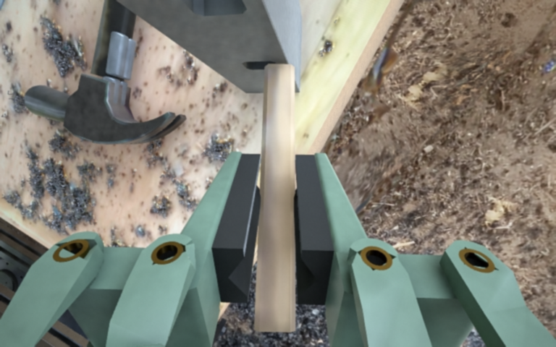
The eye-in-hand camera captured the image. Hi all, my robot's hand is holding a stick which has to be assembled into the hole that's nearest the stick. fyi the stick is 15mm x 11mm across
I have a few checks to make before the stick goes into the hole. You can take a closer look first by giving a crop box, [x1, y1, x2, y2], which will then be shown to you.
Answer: [230, 20, 390, 180]
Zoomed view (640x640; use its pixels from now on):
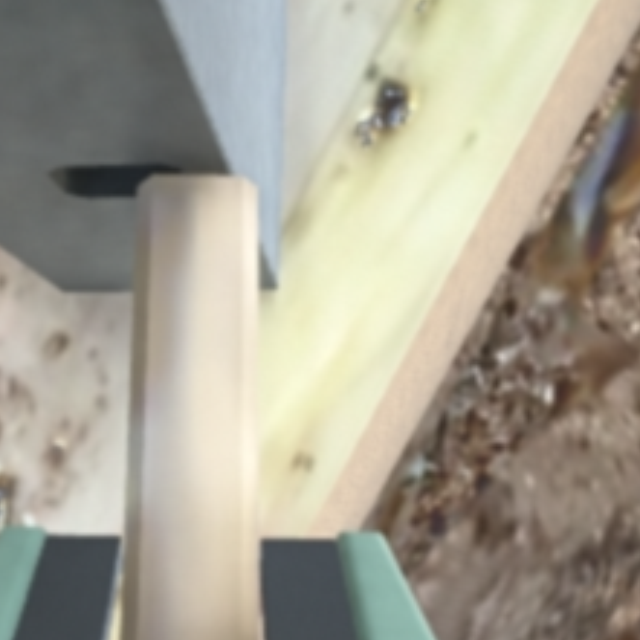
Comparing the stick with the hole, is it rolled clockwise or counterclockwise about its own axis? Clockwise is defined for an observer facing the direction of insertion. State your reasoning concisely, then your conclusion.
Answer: Across its leading end, its midline runs from (139, 205) to (256, 206)
Matched to the hole, that would run from (140, 211) to (256, 200)
So it's rolled about 9° clockwise
Final answer: clockwise
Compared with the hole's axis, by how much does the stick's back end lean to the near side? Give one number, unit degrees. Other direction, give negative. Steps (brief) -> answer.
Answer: If it were straight, the stick would be seen about 75° from end-on
It's seen about 51° from end-on
Its back end leans 75 - 51 = 24° to the near side, so its leading end points to the far side
Final answer: +24
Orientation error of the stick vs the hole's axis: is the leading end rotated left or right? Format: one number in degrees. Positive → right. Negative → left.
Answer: +1
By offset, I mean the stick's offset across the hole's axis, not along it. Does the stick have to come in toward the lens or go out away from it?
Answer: out
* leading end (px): (197, 205)
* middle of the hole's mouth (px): (121, 182)
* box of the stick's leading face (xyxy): [136, 174, 258, 234]
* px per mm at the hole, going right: 7.8
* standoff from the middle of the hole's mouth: 3.3 mm
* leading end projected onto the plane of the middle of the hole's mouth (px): (198, 179)
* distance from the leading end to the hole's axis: 10.1 mm
